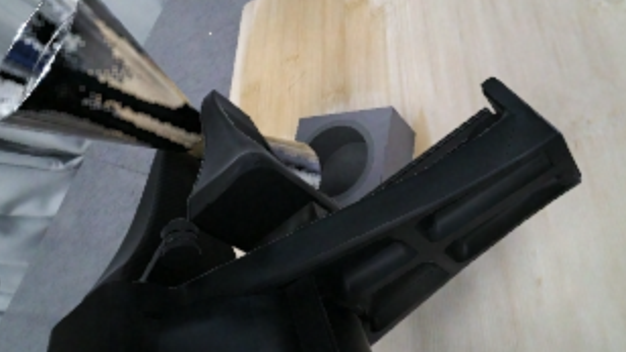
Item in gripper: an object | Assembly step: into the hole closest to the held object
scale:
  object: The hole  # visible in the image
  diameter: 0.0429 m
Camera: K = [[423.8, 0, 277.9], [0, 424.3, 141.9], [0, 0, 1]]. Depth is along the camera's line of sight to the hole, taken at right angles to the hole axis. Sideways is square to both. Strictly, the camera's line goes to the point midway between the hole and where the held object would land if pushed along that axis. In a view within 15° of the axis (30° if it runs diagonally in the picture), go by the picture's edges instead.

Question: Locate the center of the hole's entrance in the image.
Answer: [332, 160]
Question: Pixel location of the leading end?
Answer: [282, 183]
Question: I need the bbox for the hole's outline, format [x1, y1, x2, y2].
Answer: [299, 125, 367, 197]
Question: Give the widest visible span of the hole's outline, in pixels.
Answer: 78
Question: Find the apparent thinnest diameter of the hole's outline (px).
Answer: 61
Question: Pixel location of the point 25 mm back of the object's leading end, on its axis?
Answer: [245, 163]
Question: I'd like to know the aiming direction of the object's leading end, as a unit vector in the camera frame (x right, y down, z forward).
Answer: [0.61, 0.39, 0.69]
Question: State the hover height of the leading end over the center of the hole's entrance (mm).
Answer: 39.6
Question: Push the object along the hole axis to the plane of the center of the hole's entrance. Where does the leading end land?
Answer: [327, 210]
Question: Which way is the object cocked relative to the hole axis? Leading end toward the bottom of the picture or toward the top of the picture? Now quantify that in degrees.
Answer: 2° up
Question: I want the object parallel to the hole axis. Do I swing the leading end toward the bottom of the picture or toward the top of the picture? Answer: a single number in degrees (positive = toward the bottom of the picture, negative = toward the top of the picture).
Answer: 2
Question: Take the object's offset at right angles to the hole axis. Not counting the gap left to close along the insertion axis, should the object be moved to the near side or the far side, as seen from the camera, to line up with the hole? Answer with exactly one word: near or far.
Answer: far
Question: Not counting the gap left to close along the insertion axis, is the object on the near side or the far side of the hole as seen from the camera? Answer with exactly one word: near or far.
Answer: near
